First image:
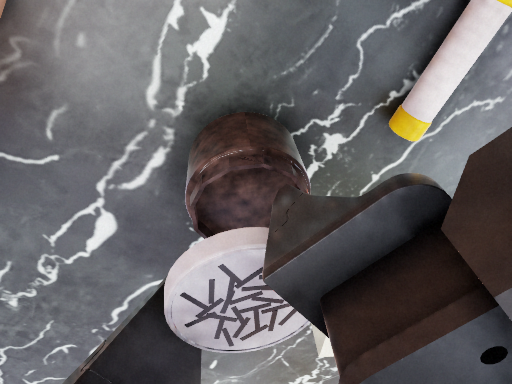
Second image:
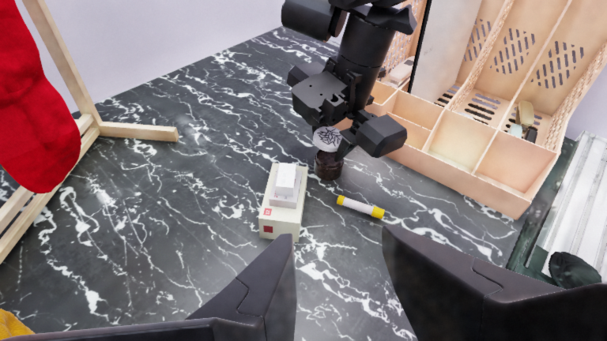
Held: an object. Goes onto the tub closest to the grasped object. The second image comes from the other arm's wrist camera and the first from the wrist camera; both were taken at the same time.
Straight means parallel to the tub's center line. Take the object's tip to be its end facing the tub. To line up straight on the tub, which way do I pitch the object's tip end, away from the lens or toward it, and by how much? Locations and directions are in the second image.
Toward the lens, 3°
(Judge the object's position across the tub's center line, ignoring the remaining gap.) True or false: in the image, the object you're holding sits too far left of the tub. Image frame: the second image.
True
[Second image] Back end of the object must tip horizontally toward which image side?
Left
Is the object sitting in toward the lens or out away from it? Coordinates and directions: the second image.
out
